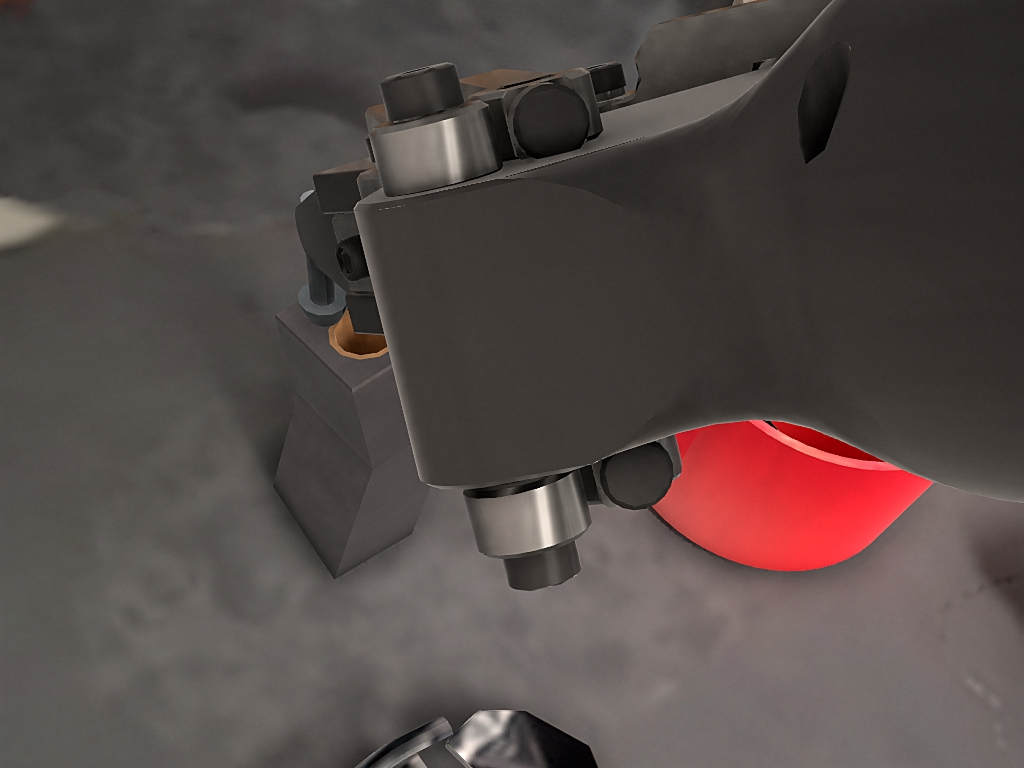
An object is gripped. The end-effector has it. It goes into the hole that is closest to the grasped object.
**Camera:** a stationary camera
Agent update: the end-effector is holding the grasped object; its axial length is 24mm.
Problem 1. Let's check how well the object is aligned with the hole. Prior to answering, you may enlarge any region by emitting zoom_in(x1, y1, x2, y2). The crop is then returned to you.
zoom_in(250, 230, 450, 430)
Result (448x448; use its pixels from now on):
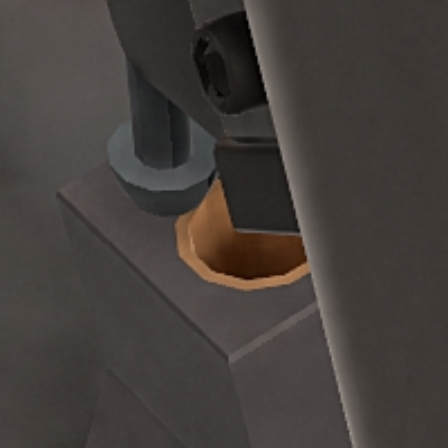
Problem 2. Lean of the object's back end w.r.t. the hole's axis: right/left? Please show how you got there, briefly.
Leading end at [167, 193]
10 mm back along its center line: [157, 80]
If it were straight, that would be at [137, 83]
The difference has a component of 19.9 px right
At about 15.88 px/mm, that's 19.9 / 15.88 = 1.3 mm
Its back end leans asin(1.3 / 10) = 7° that way, so its leading end points left
=> Right
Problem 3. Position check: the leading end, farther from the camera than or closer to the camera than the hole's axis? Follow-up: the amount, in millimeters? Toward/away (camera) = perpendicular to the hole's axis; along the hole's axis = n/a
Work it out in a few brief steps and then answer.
Leading end at [167, 193], hole at [259, 227]
Gap along the axis ≈ 6.0 mm
Pushed straight in, it lands at [184, 256]
Its miss has a component of 9.5 px closer to the camera
Scale that way ≈ 10.67 px/mm
Offset = 9.5 / 10.67 = 0.9 mm
=> Closer, 0.9 mm
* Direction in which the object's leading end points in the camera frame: [0.00, 0.69, 0.73]
